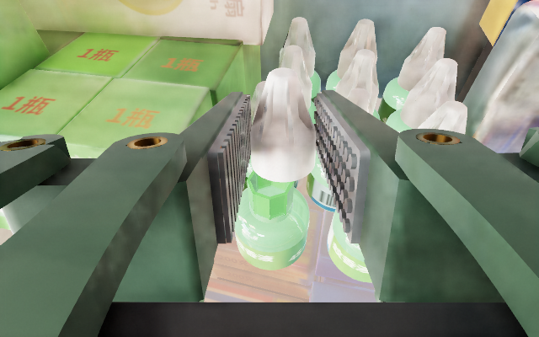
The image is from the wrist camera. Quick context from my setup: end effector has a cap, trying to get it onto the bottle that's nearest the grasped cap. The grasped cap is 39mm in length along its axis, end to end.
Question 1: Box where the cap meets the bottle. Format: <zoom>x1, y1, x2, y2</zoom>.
<zoom>190, 40, 380, 230</zoom>
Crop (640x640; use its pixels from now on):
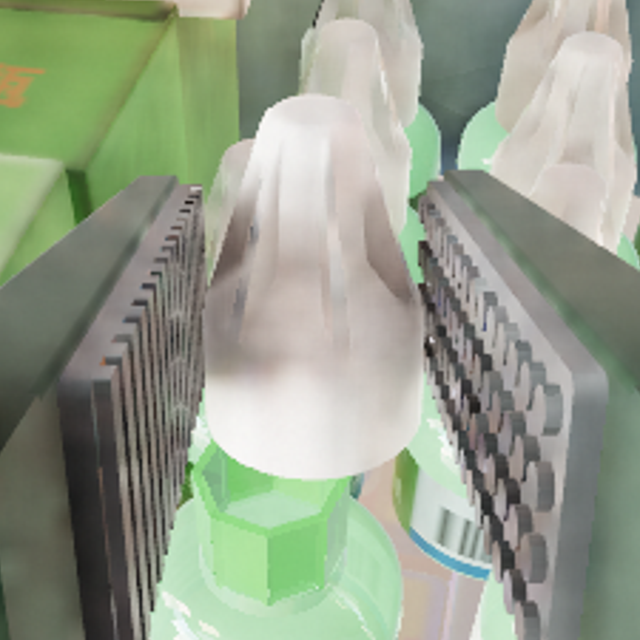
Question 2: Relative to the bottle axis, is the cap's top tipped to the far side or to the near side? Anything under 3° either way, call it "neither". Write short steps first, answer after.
Bottom at (313, 410)
30 mm back along its center line: (312, 191)
If it were straight, that would be at (319, 213)
The difference has a component of 24.5 px to the far side
At about 5.52 px/mm, that's 24.5 / 5.52 = 4.4 mm
Its top leans asin(4.4 / 30) = 8° that way, so its bottom points to the near side
Answer: Far side
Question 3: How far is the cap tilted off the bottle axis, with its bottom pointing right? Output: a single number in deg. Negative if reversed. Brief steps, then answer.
Bottom at (313, 410)
30 mm back along its center line: (312, 191)
If it were straight, that would be at (319, 213)
The difference has a component of 6.4 px left
At about 9.43 px/mm, that's 6.4 / 9.43 = 0.7 mm
Its top leans asin(0.7 / 30) = 1° that way, so its bottom points right
Answer: 1
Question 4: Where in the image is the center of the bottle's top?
(271, 473)
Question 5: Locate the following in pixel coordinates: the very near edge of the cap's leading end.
(314, 481)
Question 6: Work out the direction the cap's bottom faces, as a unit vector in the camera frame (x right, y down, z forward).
[0.03, 0.77, 0.63]
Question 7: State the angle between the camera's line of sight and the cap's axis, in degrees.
52°
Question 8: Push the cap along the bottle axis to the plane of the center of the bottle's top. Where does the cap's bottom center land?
(311, 470)
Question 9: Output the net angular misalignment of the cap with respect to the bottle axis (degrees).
9°
